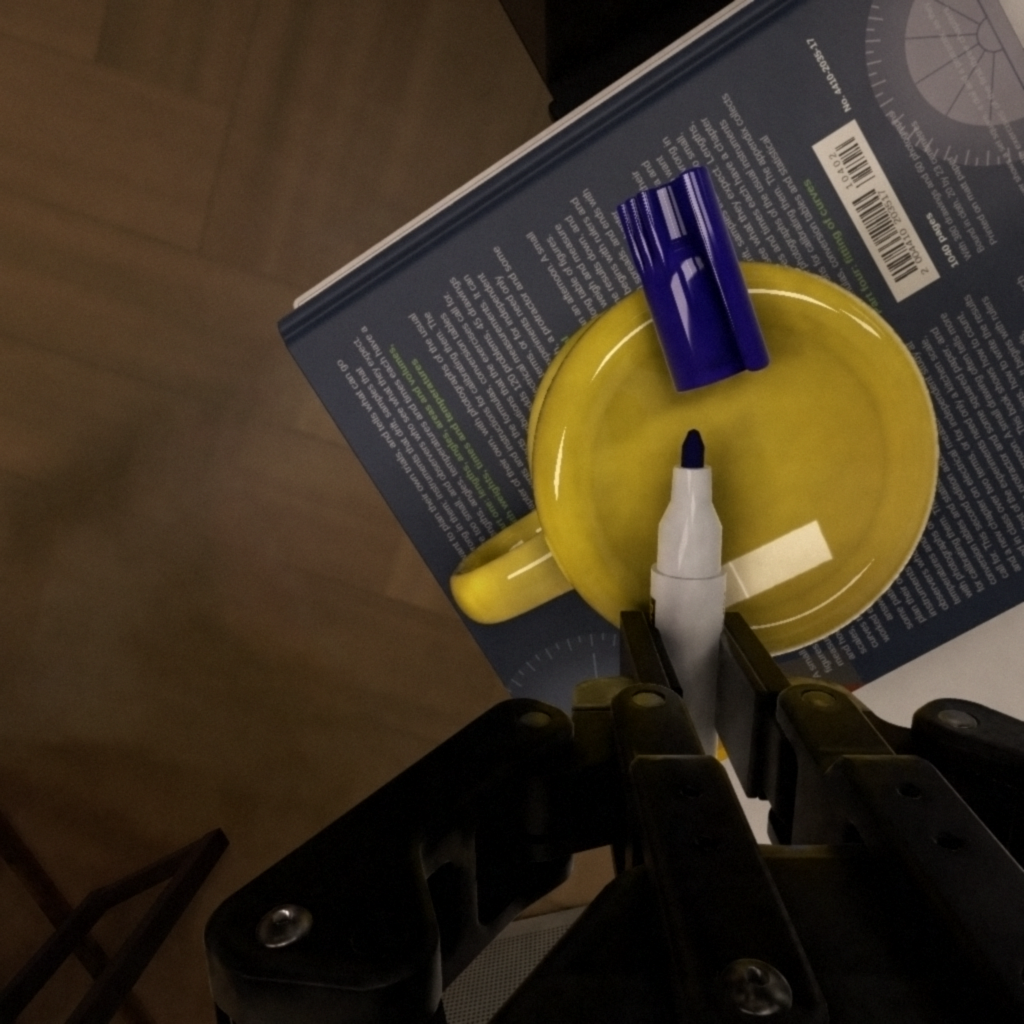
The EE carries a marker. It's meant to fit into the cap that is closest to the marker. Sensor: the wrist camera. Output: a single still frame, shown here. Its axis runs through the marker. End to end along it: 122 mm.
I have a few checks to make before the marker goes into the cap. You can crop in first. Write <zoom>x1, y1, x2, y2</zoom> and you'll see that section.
<zoom>590, 340, 820, 570</zoom>
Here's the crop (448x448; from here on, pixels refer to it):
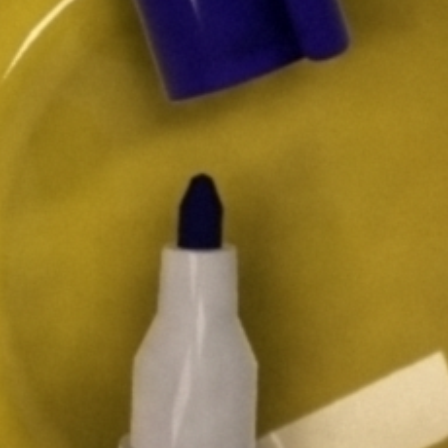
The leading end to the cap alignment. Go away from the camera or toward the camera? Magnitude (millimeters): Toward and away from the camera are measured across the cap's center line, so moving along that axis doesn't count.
Can't tell exactly from this view: somewhere between 0.0 mm and 11.0 mm away. I'd look again from closer, or from another side.
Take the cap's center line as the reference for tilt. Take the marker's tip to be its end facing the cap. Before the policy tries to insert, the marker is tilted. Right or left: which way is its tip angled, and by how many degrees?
Right, 20 degrees
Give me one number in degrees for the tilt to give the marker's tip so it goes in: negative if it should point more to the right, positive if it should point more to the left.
+20°
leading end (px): [202, 172]
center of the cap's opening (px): [243, 77]
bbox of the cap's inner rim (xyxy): [179, 54, 308, 99]
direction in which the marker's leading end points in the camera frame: [-0.01, -0.98, -0.22]
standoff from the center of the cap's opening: 7.2 mm
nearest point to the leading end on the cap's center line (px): [264, 144]
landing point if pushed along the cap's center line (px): [179, 104]
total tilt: 20 degrees
